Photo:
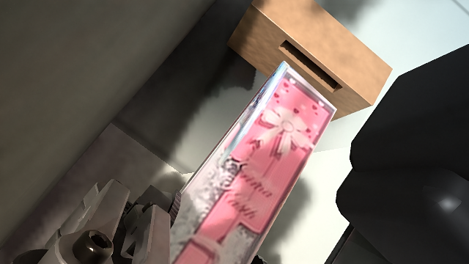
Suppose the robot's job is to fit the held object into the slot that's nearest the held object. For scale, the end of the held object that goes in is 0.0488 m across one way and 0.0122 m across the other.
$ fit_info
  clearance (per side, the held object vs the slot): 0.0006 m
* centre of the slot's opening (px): [310, 67]
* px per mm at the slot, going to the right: 1.5
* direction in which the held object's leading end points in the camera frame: [0.53, -0.69, 0.49]
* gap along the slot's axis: 12.7 mm
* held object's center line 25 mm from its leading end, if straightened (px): [288, 116]
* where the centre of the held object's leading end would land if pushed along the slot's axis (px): [314, 75]
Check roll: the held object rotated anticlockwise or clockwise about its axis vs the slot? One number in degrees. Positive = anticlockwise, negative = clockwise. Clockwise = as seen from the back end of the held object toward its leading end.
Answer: -1
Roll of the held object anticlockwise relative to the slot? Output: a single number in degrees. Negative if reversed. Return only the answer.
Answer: -1
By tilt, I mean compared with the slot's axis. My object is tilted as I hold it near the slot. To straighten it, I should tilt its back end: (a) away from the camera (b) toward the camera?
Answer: a
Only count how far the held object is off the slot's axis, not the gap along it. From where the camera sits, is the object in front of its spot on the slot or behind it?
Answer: behind
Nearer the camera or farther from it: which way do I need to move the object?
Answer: Nearer the camera.
